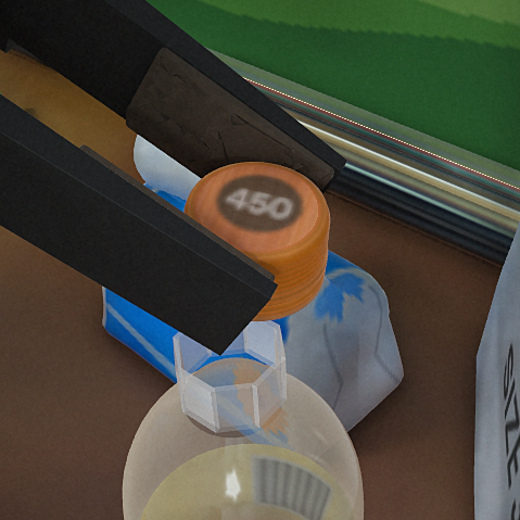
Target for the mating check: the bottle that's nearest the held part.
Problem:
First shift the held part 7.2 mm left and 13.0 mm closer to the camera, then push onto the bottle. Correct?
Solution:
No. Tilt the held part's rear end 5 deg left and 3 deg farther from the camera, pivoting on its leading end. Then make that move, and slide it straight on.

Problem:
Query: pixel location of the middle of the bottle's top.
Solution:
(228, 347)

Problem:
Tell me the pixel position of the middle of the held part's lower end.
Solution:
(254, 268)

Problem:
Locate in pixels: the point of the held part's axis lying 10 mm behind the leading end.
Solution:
(256, 236)

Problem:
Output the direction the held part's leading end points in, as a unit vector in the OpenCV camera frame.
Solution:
[-0.06, 0.57, 0.82]

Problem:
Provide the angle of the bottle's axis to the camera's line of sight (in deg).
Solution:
42

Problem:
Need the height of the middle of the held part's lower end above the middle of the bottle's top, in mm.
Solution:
11.3

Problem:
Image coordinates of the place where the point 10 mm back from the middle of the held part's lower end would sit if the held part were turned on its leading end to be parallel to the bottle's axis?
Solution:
(252, 235)

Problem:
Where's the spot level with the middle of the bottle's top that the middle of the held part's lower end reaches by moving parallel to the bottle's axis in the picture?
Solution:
(256, 303)
